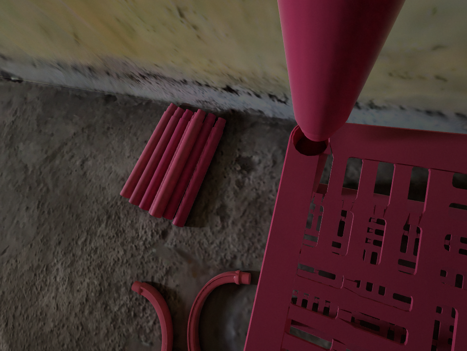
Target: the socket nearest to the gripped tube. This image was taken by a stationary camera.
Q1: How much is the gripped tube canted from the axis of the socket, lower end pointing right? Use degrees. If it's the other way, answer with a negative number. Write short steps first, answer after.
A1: Lower end at (318, 126)
50 mm back along its center line: (325, 81)
If it were straight, that would be at (324, 73)
The difference has a component of 1.1 px right
At about 2.98 px/mm, that's 1.1 / 2.98 = 0.4 mm
Its rear end leans asin(0.4 / 50) = 0° that way
Answer: 0
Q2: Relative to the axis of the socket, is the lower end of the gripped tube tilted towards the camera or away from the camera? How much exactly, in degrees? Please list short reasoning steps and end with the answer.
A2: If it were straight, the gripped tube would be seen about 22° from end-on
It's seen about 18° from end-on
Its rear end leans 22 - 18 = 4° towards the camera, so its lower end points away from the camera
Answer: Away, 4°
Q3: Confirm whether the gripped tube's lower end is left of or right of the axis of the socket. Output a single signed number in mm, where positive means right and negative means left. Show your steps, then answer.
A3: Lower end at (318, 126), socket at (310, 139)
Gap along the axis ≈ 10.7 mm
Pushed straight in, it lands at (317, 132)
Its miss has a component of 6.5 px right
Scale that way ≈ 1.72 px/mm
Offset = 6.5 / 1.72 = 3.8 mm
Answer: 3.8
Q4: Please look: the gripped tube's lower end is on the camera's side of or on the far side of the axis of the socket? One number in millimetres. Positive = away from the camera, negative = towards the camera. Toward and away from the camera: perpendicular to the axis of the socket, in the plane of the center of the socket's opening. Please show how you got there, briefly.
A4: Lower end at (318, 126), socket at (310, 139)
Gap along the axis ≈ 10.7 mm
Pushed straight in, it lands at (317, 132)
Its miss has a component of 6.5 px away from the camera
Scale that way ≈ 1.56 px/mm
Offset = 6.5 / 1.56 = 4.2 mm
Answer: 4.2
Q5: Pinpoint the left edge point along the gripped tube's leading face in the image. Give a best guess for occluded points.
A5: (302, 126)
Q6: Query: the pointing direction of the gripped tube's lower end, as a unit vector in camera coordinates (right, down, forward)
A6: [0.31, 0.11, 0.94]
